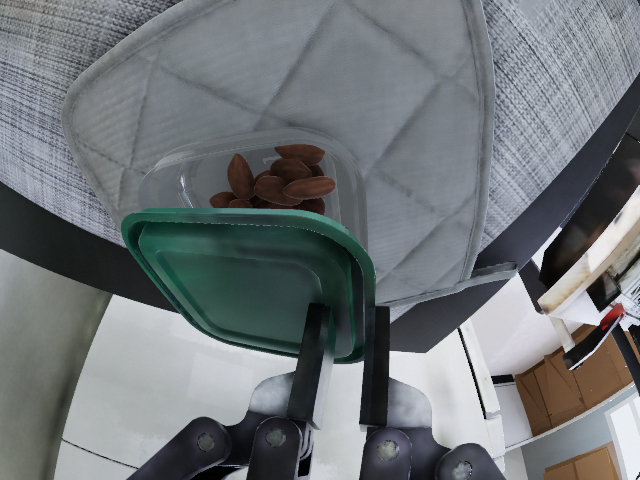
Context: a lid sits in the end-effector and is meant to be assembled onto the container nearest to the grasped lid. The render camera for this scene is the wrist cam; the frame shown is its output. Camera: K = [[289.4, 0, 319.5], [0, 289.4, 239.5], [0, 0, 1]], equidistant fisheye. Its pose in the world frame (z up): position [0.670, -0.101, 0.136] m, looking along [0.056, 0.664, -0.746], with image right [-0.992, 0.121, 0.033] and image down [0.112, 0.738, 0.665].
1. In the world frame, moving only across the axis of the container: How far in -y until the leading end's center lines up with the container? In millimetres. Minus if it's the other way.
8.0
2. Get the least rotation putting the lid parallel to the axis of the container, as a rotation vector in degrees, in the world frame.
[3, -14, 0]
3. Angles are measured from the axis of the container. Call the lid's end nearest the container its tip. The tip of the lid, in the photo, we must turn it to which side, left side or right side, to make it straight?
left
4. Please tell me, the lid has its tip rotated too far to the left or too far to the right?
Too far to the right.
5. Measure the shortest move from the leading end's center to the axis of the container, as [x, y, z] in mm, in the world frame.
[-2.8, -8.0, 0.0]
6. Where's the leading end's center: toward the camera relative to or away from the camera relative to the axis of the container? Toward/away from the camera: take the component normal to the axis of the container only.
away
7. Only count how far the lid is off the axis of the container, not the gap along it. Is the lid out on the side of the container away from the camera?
Yes
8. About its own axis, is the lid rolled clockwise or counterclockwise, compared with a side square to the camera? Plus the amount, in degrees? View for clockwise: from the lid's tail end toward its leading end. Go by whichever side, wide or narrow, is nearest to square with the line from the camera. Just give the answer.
counterclockwise, 29.3°
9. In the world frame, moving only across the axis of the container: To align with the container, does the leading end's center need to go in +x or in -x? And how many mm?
-x, 2.8 mm
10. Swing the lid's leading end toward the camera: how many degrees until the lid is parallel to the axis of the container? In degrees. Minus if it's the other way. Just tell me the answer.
-8.1
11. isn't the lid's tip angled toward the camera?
yes
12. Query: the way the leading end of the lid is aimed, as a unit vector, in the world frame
[-0.24, -0.05, -0.97]
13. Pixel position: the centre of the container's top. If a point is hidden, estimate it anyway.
x=259, y=253
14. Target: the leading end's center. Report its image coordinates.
x=253, y=294
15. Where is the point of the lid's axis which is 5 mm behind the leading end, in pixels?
x=249, y=305
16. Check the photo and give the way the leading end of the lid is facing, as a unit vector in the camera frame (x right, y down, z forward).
[0.20, -0.71, 0.68]
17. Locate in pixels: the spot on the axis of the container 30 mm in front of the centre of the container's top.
x=249, y=317
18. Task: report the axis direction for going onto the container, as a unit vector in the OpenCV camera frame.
[-0.03, -0.67, 0.75]
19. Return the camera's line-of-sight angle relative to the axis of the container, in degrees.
45.1°
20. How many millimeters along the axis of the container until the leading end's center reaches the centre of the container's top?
14.3 mm
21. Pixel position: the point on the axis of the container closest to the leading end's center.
x=254, y=280
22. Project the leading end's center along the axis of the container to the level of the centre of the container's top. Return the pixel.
x=257, y=267
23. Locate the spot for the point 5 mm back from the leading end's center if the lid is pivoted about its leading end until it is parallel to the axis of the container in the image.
x=252, y=305
